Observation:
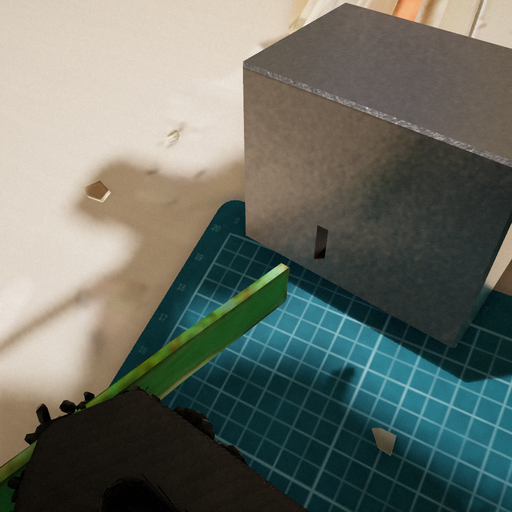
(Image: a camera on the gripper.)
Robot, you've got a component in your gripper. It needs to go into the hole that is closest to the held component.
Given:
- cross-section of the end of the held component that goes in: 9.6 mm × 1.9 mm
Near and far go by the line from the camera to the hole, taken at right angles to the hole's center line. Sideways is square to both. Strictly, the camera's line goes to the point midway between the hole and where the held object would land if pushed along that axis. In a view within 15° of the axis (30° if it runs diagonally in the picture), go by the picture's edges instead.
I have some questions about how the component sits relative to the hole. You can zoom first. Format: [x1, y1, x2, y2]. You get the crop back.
[110, 150, 410, 450]
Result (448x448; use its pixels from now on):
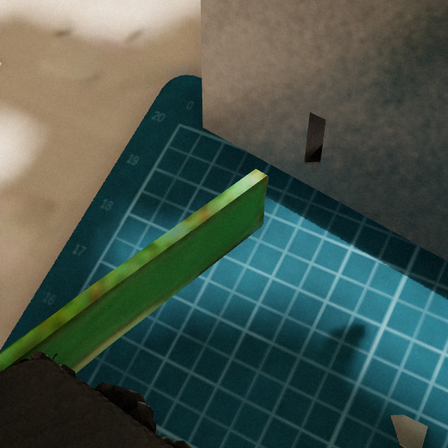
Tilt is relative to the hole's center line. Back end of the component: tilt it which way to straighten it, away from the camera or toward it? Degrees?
Away from the camera, 5°
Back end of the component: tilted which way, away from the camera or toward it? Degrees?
Toward the camera, 5°
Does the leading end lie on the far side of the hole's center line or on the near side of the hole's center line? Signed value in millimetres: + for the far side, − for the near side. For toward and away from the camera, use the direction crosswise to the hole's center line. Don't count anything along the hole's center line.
-4.6
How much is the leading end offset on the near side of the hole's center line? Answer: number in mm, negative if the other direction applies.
4.6
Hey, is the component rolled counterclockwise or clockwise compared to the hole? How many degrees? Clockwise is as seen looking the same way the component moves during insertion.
1° counterclockwise
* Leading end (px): (261, 196)
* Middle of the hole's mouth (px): (314, 141)
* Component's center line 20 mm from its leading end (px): (154, 277)
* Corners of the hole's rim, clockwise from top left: (309, 111), (325, 119), (319, 170), (304, 162)
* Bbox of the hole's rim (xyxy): [304, 111, 325, 170]
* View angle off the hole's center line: 51°
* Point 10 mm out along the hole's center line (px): (275, 181)
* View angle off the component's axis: 51°
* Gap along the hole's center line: 16.5 mm
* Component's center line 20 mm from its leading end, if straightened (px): (161, 296)
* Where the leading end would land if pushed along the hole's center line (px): (330, 128)
